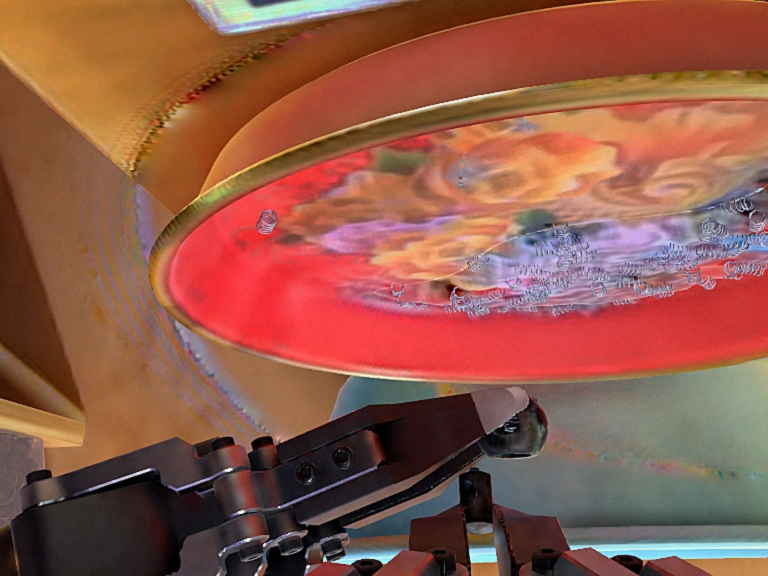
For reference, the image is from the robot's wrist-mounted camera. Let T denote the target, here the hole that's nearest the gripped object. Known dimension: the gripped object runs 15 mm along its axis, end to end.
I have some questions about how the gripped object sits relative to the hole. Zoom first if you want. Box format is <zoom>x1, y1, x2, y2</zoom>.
<zoom>370, 396, 550, 576</zoom>
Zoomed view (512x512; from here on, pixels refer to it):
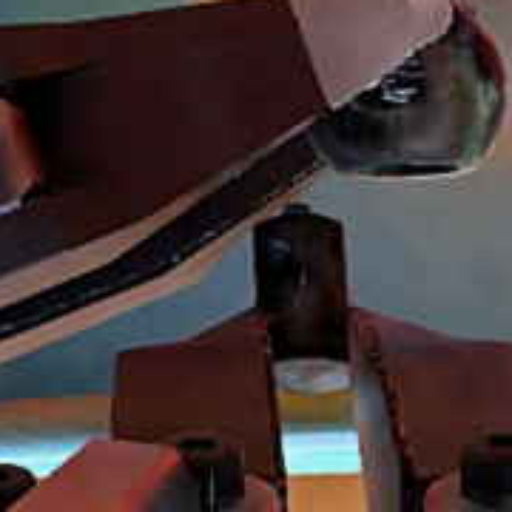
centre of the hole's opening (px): x=406, y=170
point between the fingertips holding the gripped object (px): x=302, y=323
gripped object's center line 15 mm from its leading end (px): x=306, y=372
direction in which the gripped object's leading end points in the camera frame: [0.00, -0.84, 0.55]
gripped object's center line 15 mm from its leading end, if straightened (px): x=305, y=381
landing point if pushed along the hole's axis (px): x=295, y=185

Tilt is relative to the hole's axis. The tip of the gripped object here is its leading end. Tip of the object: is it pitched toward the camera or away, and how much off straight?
Away, 15.9°

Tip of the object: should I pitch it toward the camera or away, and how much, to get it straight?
Toward, 15.9°

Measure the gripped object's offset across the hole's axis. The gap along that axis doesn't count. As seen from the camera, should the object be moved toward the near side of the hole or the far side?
near

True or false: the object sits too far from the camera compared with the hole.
True
